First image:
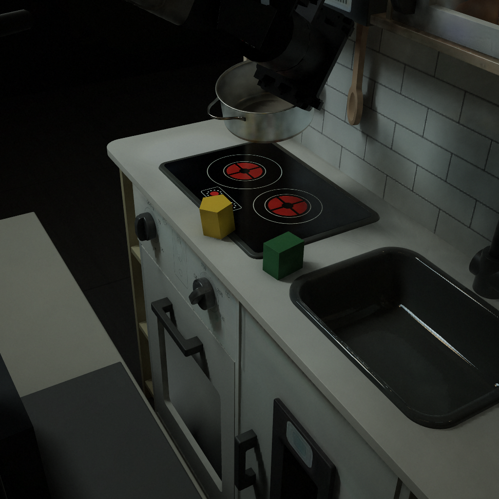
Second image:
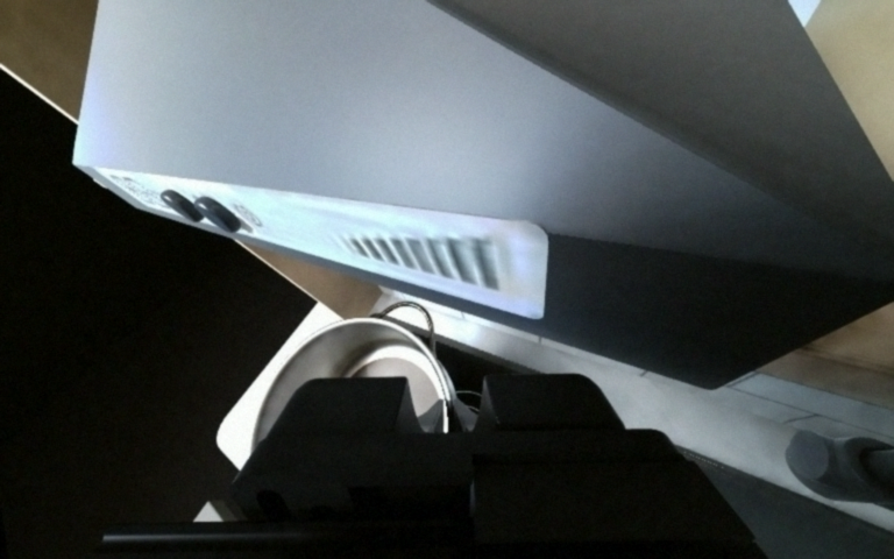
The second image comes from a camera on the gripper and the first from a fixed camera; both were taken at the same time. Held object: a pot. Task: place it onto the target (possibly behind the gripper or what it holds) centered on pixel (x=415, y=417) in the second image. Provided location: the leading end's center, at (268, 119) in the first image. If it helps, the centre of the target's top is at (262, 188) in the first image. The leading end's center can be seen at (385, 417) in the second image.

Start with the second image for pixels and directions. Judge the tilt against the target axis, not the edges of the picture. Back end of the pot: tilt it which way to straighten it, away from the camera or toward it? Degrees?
Away from the camera, 7°
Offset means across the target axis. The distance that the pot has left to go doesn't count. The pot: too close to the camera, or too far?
Too close
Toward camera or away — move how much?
23.5 mm away from the camera.
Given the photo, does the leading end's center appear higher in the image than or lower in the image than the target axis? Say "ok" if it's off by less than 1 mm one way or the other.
lower
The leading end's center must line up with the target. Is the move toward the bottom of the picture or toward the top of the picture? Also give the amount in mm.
9.7 mm up
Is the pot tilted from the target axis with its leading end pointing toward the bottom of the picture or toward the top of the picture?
up
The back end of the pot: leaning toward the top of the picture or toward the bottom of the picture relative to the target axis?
down
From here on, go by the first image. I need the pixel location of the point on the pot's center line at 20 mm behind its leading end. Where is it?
(267, 105)
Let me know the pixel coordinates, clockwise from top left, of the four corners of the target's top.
(162, 164), (266, 139), (374, 215), (256, 253)
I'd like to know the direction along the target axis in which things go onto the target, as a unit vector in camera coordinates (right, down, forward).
[-0.01, 0.83, 0.56]
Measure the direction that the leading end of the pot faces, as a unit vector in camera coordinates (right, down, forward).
[0.09, 0.69, 0.72]
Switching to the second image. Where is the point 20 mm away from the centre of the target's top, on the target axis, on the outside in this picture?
(409, 414)
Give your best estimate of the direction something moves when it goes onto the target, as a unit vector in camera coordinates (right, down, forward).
[0.25, 0.58, 0.77]
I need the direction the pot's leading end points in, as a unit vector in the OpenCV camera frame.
[0.21, 0.39, 0.90]
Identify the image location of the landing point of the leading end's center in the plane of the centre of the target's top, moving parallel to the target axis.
(430, 435)
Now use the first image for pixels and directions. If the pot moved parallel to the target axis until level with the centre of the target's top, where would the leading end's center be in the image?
(266, 197)
